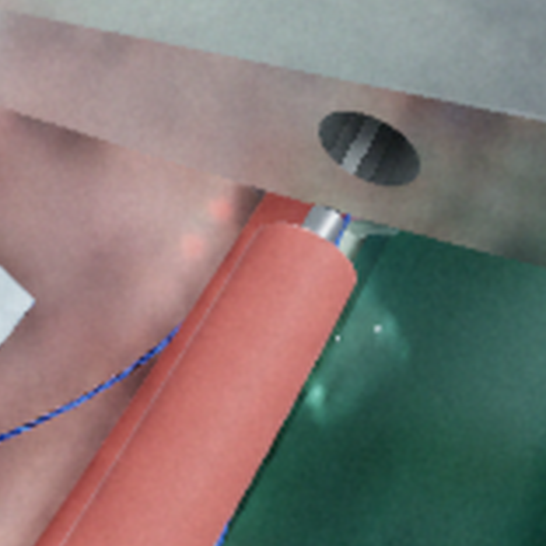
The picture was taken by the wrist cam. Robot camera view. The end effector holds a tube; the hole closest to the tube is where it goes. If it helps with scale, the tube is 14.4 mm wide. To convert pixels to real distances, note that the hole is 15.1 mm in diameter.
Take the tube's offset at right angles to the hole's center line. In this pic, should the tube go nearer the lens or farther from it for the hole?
Nearer
